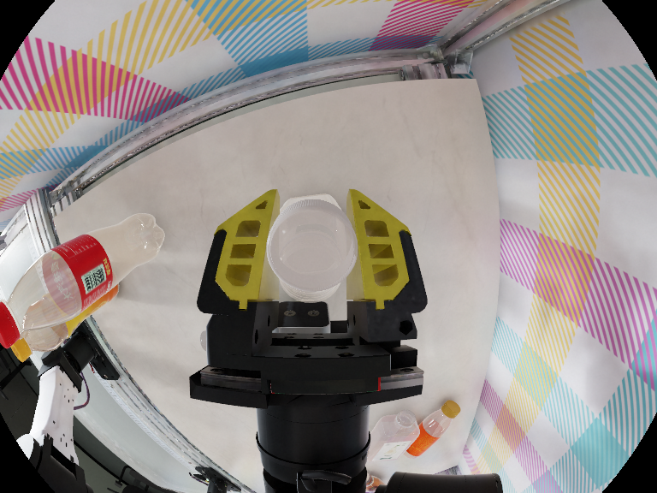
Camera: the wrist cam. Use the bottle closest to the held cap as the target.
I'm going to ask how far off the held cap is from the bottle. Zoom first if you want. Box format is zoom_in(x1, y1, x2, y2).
zoom_in(180, 80, 450, 350)
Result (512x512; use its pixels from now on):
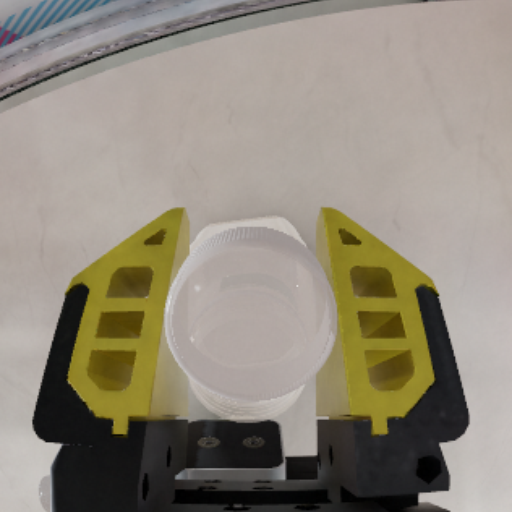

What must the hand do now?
Swing the held cap's rear end 2.4° closer to the camera, pivoting on its leading end. Shift the held cap 1.0 mm left and 24.0 mm farther from the camera. Then guide it straight on.

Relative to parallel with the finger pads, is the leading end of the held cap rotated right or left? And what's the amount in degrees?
0.1° left

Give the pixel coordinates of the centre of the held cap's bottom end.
(251,304)

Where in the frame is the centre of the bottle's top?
(247,371)

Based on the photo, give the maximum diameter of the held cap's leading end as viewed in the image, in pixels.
157

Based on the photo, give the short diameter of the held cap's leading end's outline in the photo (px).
148

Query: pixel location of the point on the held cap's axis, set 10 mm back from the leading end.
(251,318)

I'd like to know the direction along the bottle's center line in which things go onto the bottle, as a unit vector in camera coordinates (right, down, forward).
[-0.06, -0.31, 0.95]

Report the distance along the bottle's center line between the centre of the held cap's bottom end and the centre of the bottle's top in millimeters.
12.1 mm

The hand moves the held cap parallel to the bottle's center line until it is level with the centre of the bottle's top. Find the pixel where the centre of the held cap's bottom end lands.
(251,292)

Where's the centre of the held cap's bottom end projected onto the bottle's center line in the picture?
(247,389)

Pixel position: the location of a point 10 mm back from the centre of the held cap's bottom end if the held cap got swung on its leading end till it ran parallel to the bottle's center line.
(251,316)
